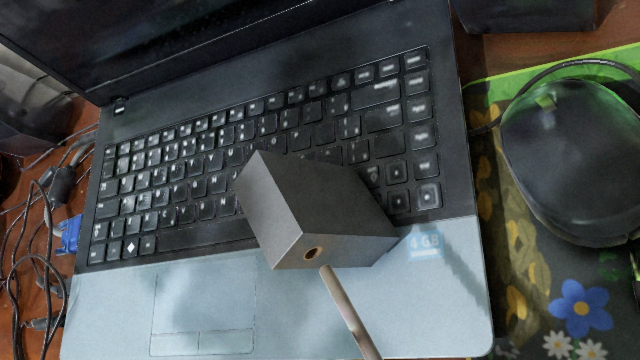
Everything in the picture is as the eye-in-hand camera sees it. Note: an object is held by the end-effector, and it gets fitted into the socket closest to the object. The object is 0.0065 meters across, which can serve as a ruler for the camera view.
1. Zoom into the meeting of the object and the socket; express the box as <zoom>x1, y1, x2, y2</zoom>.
<zoom>260, 220, 380, 340</zoom>
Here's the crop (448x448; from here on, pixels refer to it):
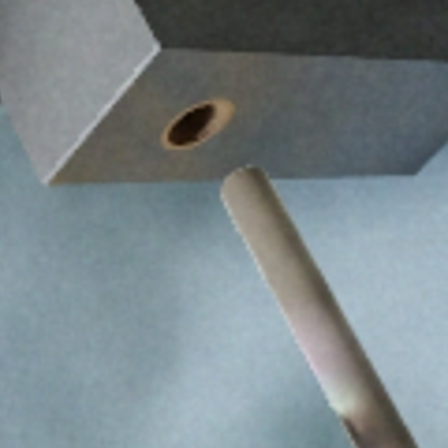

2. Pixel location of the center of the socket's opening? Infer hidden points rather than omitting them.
(197, 124)

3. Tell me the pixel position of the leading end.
(239, 177)

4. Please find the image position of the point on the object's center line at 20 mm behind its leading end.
(312, 312)

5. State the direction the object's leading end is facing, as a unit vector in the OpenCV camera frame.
[-0.43, -0.70, 0.56]

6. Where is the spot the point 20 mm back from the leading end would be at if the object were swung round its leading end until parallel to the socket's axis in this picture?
(314, 312)

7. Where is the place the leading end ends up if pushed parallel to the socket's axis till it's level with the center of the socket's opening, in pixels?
(200, 105)

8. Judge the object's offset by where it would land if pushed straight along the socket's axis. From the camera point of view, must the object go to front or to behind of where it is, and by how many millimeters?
To behind, 4.3 mm

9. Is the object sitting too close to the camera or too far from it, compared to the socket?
Too close

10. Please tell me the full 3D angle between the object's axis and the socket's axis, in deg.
0.9
